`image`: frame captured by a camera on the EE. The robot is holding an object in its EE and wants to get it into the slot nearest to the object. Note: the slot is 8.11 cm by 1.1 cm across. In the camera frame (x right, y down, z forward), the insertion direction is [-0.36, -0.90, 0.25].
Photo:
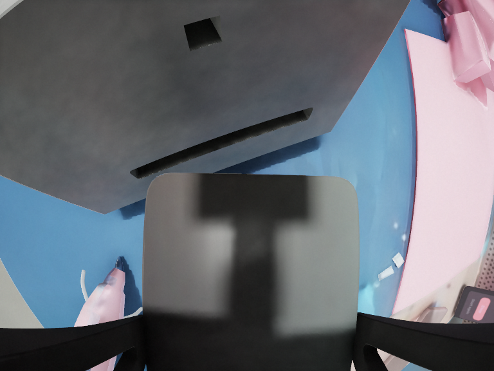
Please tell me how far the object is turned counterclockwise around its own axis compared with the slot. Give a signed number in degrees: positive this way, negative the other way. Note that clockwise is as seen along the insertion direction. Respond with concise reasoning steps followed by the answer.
Across its leading end, its midline runs from [160, 174] to [344, 178]
Matched to the slot, that would run from [160, 174] to [343, 178]
So it's rolled about 1° counterclockwise
So: 1
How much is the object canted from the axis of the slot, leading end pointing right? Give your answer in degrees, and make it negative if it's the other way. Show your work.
Leading end at [253, 176]
50 mm back along its center line: [250, 311]
If it were straight, that would be at [303, 302]
The difference has a component of 53.0 px left
At about 2.8 px/mm, that's 53.0 / 2.8 = 18.9 mm
Its back end leans asin(18.9 / 50) = 22° that way, so its leading end points right
So: 22
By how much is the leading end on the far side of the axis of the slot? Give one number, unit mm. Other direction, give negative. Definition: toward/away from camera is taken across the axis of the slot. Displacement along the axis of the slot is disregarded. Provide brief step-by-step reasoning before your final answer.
Leading end at [253, 176], slot at [223, 141]
Gap along the axis ≈ 19.1 mm
Pushed straight in, it lands at [235, 133]
Its miss has a component of 3.2 px closer to the camera
Scale that way ≈ 1.09 px/mm
Offset = 3.2 / 1.09 = 2.9 mm
So: -2.9
